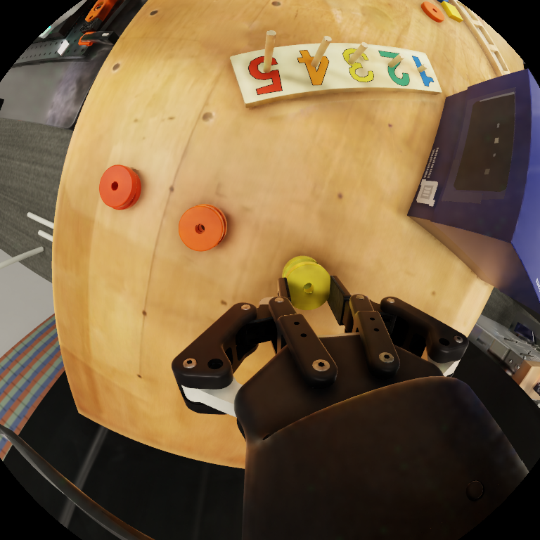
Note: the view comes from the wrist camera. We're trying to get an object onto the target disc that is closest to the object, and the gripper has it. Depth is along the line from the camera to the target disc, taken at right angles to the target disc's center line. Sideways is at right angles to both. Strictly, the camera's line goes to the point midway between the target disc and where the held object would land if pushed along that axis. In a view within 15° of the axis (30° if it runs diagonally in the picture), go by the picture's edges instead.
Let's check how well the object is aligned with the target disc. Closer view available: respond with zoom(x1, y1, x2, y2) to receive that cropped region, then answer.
zoom(250, 240, 350, 340)
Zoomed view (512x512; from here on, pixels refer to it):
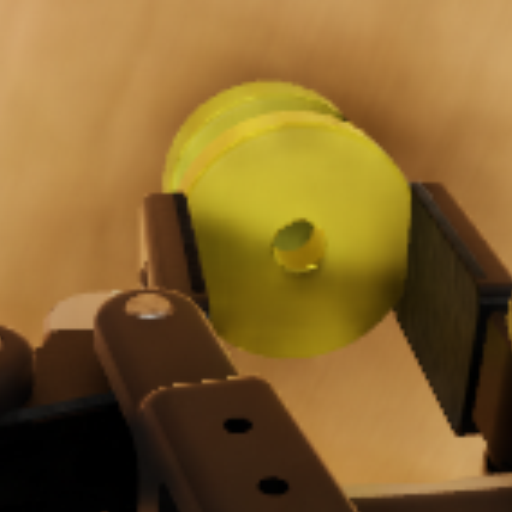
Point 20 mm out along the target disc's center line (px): x=299, y=239
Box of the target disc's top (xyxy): [170, 94, 373, 290]
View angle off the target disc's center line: 24°
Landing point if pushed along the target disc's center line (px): x=261, y=179
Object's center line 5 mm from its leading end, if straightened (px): x=295, y=239
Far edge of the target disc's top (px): x=320, y=275
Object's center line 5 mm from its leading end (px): x=294, y=237
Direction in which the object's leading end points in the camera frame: [-0.01, -0.24, 0.97]
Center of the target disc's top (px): x=273, y=195
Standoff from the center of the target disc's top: 22 mm
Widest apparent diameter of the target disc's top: 209 px
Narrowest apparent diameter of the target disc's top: 191 px
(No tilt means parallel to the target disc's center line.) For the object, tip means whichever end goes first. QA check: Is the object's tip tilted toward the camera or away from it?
The tip is tilted 5° away from the camera.
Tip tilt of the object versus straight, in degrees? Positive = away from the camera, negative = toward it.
+5°
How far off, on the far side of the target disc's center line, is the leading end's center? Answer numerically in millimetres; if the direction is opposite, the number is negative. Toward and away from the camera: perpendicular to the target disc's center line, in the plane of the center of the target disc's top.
-4
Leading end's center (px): x=288, y=227
